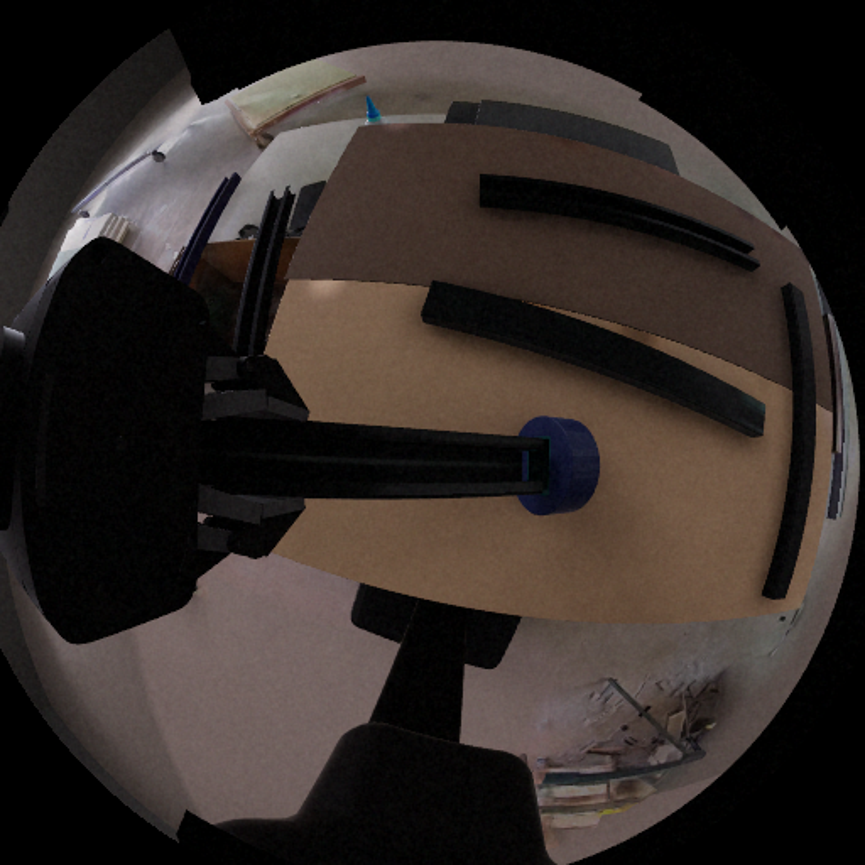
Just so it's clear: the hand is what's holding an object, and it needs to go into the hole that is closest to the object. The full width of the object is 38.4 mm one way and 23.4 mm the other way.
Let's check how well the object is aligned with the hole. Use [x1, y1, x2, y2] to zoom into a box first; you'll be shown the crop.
[280, 350, 560, 630]
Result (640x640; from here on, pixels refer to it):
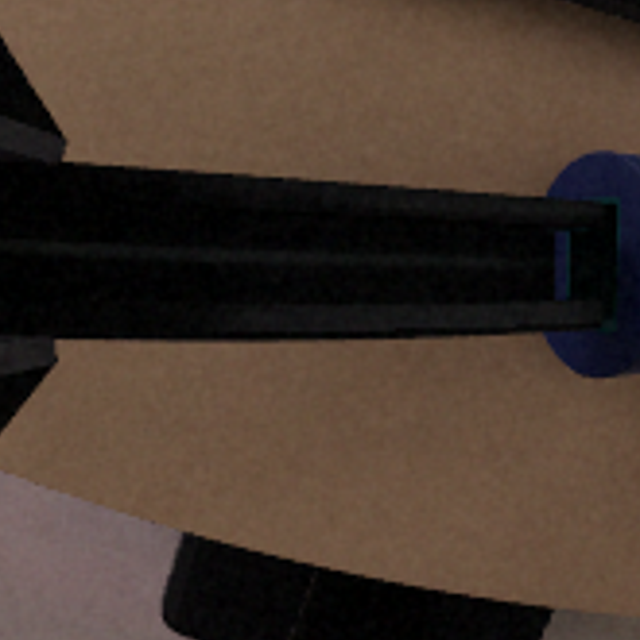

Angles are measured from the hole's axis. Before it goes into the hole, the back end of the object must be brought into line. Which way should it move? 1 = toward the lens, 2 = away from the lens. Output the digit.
2

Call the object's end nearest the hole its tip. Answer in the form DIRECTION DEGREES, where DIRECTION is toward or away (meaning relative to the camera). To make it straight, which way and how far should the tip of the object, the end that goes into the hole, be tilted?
toward 4

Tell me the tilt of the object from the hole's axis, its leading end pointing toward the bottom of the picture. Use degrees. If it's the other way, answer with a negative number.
0

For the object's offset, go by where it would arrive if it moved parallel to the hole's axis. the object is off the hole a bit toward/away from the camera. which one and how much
toward, 8 mm

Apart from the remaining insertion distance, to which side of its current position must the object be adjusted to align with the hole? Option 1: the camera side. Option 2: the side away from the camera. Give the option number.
2

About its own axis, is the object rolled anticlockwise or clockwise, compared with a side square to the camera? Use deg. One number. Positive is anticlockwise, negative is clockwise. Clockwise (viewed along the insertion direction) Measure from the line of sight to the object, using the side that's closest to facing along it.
1
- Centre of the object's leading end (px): [577, 266]
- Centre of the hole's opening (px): [591, 264]
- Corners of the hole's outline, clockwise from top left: [570, 205], [617, 202], [613, 329], [567, 322]
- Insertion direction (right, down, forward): [0.94, 0.06, 0.35]
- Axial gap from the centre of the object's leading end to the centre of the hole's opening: 12 mm
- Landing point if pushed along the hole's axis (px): [606, 266]
